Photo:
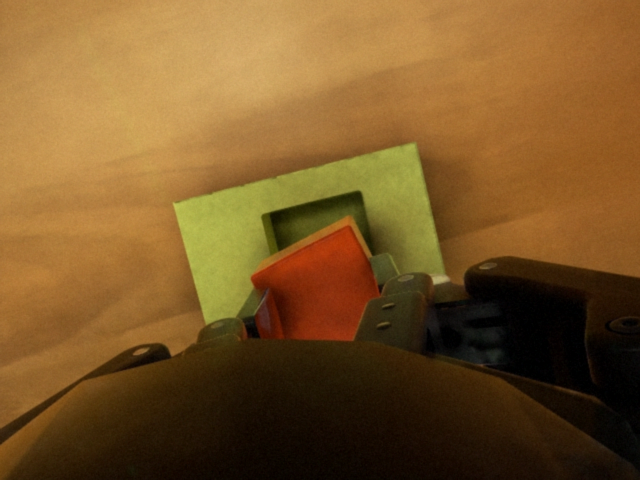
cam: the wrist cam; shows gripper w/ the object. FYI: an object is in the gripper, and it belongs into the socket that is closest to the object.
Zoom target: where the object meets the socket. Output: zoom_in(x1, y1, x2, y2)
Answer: zoom_in(130, 90, 450, 410)
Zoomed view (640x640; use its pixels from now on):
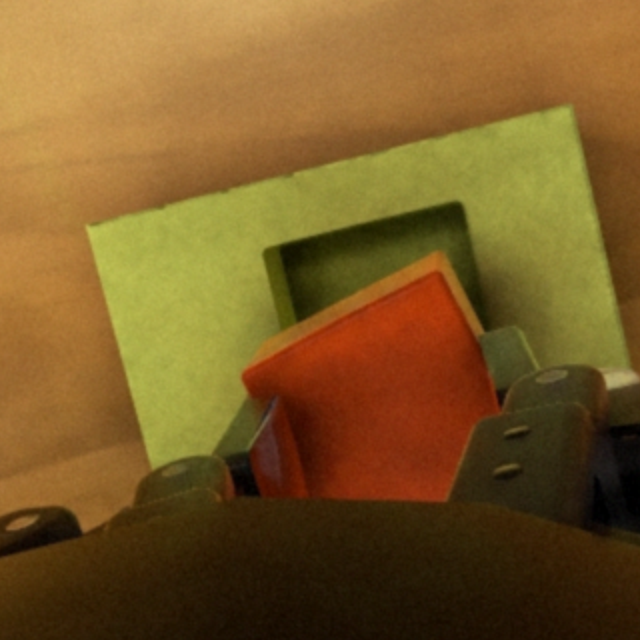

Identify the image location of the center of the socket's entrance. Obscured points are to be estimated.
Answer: (384, 323)

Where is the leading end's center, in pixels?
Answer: (397, 382)

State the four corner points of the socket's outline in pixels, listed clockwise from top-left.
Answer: (259, 248), (461, 199), (508, 398), (309, 443)

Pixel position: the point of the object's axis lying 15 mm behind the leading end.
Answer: (394, 402)

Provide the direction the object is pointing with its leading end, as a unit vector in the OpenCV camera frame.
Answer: [0.05, -0.15, 0.99]

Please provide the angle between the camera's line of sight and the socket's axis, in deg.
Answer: 9°

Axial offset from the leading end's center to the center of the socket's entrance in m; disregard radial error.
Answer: Unclear when looking along the axis: about 0.000 to 0.007 m. A look from the side would settle it.

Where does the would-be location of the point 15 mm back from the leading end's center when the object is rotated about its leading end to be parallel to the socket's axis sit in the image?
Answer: (391, 399)

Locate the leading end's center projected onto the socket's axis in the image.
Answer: (383, 324)

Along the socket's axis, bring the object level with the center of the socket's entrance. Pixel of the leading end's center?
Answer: (397, 381)

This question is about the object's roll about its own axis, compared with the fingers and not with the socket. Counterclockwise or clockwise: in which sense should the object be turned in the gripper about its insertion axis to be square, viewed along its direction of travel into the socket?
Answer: Clockwise

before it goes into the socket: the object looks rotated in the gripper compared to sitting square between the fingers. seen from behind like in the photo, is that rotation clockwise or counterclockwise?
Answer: counterclockwise

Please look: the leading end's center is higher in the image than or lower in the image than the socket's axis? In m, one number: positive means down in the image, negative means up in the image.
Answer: 0.011

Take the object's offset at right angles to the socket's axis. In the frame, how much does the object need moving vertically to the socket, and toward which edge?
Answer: 11 mm, toward the top edge

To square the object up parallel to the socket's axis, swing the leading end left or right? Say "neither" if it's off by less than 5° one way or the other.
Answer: neither

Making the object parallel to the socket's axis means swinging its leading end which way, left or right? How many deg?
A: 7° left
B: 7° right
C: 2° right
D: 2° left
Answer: C

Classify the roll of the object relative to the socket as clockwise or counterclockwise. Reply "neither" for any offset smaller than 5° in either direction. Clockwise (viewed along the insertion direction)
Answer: counterclockwise

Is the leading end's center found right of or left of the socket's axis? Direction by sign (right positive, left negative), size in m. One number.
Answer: 0.003

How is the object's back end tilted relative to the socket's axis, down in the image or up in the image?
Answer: down

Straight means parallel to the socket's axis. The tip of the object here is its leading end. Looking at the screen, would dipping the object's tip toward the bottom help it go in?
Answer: Yes
